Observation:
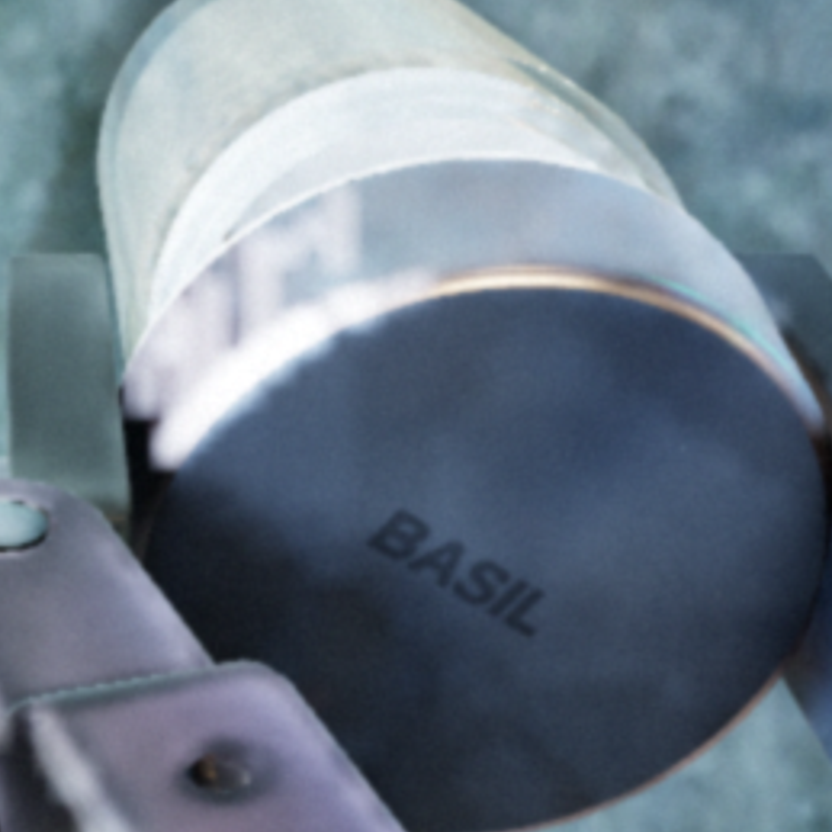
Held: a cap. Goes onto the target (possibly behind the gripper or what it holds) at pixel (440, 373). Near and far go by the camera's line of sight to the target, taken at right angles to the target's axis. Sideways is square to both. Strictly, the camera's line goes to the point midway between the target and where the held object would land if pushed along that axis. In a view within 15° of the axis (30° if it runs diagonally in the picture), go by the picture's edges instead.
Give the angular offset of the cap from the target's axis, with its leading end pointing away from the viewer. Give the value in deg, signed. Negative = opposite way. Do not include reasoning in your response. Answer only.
-17
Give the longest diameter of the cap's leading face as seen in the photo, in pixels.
689
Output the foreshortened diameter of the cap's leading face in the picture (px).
545
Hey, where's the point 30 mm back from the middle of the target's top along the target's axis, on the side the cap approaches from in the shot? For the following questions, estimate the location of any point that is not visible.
(523, 517)
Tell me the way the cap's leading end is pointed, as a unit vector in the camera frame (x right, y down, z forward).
[-0.09, -0.51, 0.85]
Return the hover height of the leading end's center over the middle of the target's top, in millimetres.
14.6
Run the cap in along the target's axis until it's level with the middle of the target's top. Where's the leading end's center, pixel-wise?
(408, 384)
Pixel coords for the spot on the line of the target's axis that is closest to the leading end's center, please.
(476, 437)
